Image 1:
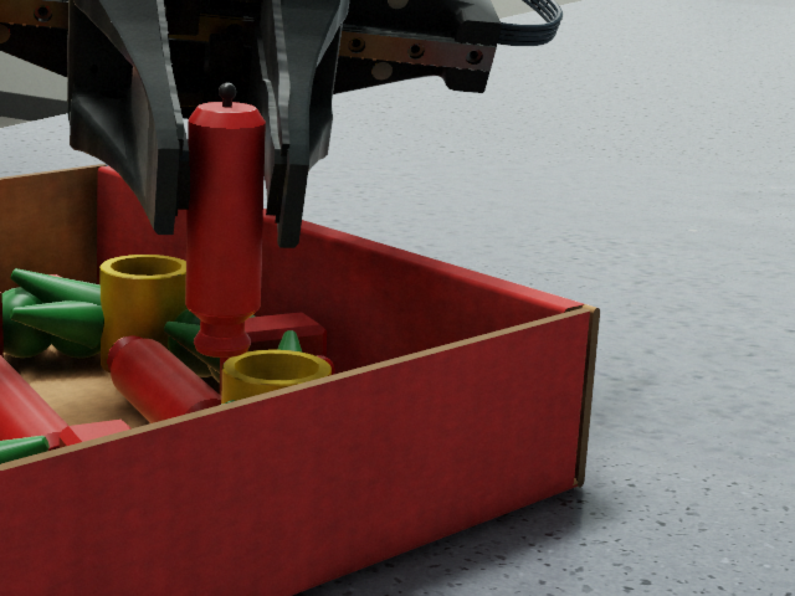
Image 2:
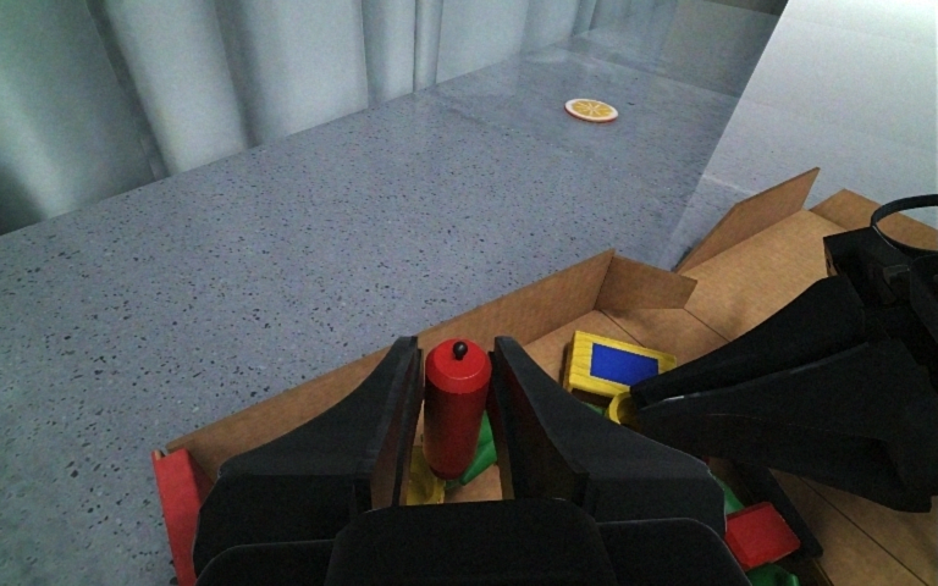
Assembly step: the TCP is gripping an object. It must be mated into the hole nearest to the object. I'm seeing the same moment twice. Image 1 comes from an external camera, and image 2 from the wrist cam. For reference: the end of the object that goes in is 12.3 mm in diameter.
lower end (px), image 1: [222, 349]
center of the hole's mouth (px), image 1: [277, 366]
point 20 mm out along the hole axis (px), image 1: [279, 279]
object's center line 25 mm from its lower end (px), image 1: [224, 237]
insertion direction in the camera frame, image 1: [-0.04, 0.96, 0.28]
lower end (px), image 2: [447, 463]
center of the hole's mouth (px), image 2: [407, 479]
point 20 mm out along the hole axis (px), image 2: [407, 449]
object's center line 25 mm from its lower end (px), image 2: [452, 421]
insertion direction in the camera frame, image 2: [-0.09, 0.73, 0.68]
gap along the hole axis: 0.51 cm
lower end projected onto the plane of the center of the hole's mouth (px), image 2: [447, 471]
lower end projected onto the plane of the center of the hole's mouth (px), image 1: [221, 372]
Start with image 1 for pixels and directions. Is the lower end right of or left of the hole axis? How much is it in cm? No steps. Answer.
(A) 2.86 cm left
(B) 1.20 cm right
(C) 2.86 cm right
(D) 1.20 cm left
D
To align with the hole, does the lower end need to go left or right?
right
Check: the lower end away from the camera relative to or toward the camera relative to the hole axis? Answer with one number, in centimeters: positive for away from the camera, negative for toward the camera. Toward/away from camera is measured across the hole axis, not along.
-0.45
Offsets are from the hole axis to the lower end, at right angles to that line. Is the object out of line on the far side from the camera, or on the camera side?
On the camera side, 4.5 mm.
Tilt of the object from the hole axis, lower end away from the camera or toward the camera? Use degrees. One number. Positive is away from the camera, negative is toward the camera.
+0.3
